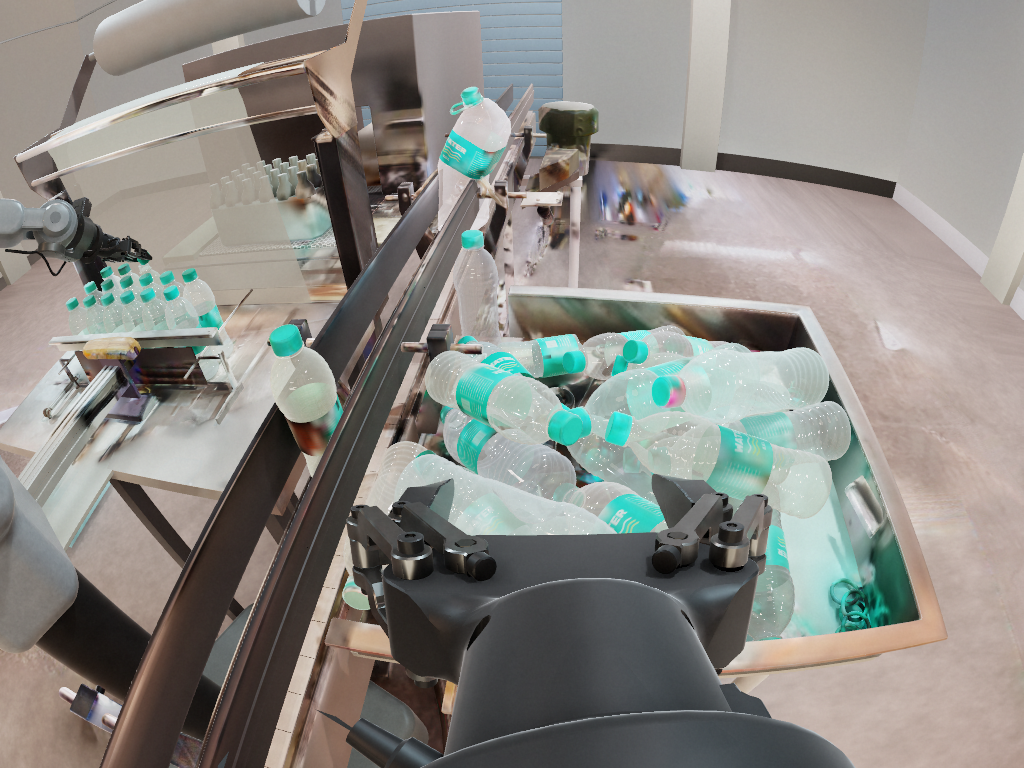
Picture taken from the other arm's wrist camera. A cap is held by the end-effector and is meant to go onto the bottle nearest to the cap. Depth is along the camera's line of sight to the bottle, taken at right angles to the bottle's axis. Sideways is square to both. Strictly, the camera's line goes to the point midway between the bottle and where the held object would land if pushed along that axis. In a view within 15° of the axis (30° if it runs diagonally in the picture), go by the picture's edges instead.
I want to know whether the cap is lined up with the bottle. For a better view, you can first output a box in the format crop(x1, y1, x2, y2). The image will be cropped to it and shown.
crop(110, 210, 210, 310)
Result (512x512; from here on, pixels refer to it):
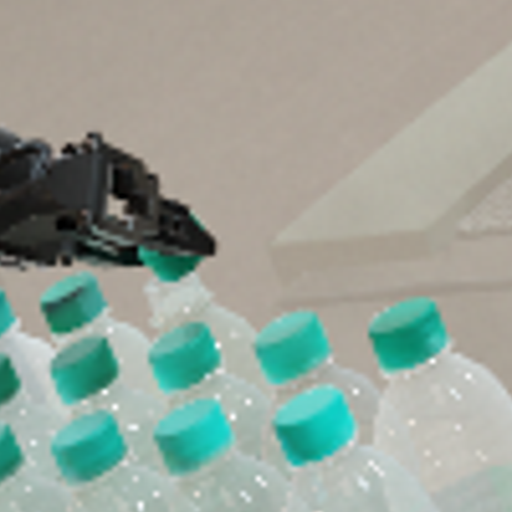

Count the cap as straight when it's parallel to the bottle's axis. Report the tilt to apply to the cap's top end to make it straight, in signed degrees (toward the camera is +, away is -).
-17°

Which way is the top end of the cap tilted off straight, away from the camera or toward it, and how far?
Toward the camera, 17 degrees

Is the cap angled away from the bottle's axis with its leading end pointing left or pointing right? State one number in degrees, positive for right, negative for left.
16

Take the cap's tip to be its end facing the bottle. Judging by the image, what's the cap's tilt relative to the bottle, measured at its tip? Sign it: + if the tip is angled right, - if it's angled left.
16°

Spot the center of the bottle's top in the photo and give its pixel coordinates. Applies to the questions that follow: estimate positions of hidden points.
[168, 276]

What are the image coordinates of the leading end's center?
[183, 256]

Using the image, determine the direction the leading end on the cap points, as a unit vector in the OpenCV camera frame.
[0.05, 0.45, 0.89]

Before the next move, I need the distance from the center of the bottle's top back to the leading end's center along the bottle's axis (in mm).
8.7 mm

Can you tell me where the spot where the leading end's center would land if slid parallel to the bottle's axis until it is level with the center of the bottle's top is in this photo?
[190, 272]
